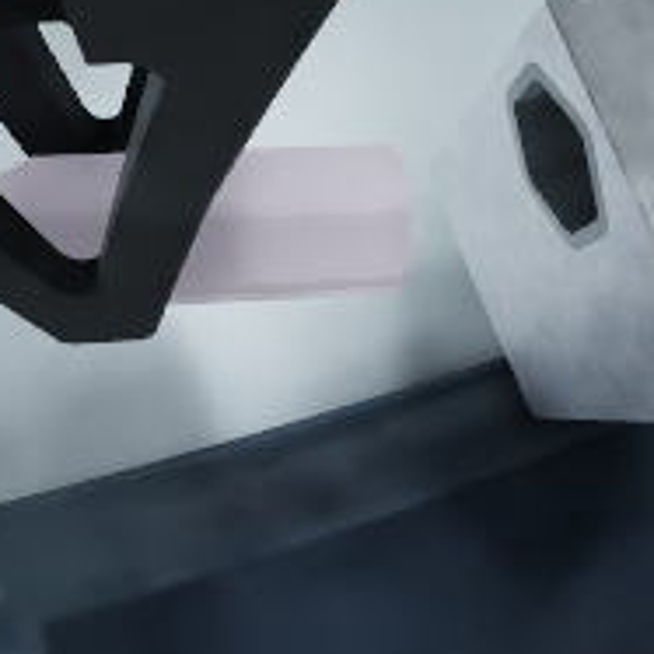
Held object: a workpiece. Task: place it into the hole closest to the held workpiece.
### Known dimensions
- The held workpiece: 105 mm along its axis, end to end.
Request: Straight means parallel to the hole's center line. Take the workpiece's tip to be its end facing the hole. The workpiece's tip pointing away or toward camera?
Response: toward

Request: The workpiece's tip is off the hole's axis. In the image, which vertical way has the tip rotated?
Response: Down

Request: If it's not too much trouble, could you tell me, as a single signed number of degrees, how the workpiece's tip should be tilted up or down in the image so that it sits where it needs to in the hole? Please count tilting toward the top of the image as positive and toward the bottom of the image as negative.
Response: +18.2°
